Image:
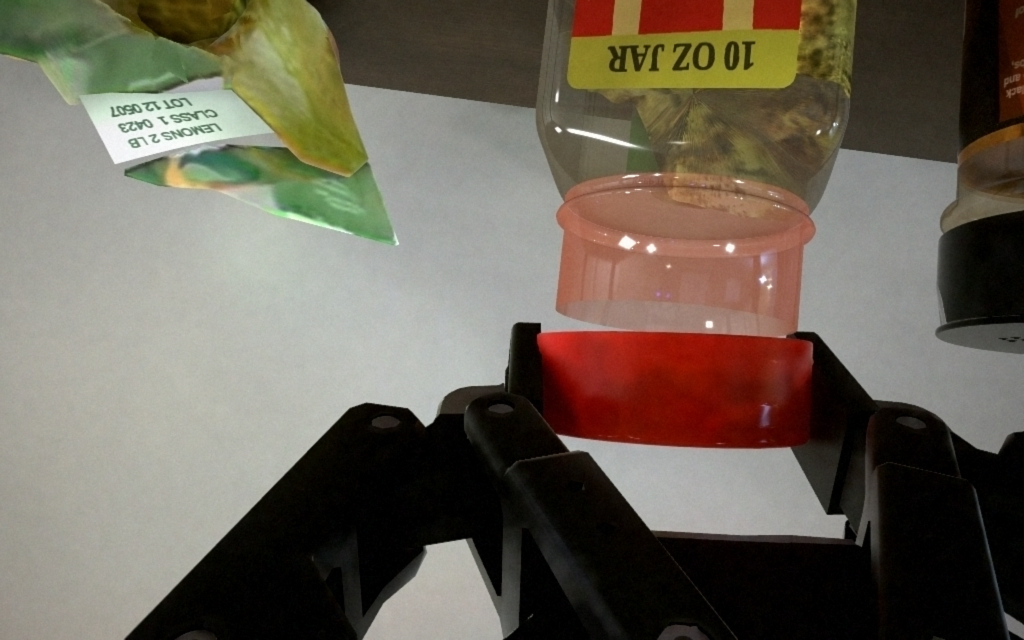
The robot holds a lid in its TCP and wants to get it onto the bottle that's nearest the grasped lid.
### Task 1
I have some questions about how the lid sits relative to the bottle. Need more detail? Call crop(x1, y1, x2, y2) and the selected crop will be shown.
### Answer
crop(420, 20, 960, 560)
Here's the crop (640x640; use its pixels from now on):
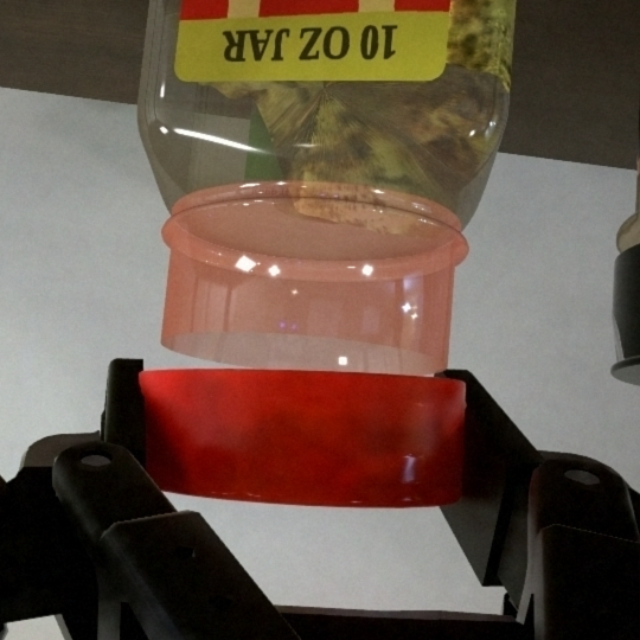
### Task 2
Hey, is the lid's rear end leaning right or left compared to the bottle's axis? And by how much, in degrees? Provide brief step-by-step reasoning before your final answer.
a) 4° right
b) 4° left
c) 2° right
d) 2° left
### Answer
Leading end at (296, 377)
20 mm back along its center line: (293, 492)
If it were straight, that would be at (285, 492)
The difference has a component of 7.4 px right
At about 5.91 px/mm, that's 7.4 / 5.91 = 1.3 mm
Its rear end leans asin(1.3 / 20) = 4° that way, so its leading end points left
So: a
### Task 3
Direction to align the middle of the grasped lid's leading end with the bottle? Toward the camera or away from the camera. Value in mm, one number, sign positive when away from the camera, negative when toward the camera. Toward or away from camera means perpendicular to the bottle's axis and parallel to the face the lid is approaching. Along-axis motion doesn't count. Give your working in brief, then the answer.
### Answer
Leading end at (296, 377), bottle at (308, 251)
Gap along the axis ≈ 21.9 mm
Pushed straight on, it lands at (307, 255)
Its miss has a component of 3.9 px away from the camera
Scale that way ≈ 1.41 px/mm
Offset = 3.9 / 1.41 = 2.8 mm
So: -2.8
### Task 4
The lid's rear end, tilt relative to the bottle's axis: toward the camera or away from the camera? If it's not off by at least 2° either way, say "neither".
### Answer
Away
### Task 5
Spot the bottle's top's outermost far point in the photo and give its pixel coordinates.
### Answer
(305, 284)
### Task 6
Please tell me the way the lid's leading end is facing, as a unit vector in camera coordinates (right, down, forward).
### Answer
[0.04, -1.00, 0.06]
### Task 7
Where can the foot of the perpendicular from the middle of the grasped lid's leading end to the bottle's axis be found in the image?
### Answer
(297, 375)
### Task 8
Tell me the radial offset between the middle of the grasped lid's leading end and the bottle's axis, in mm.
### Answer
2.8
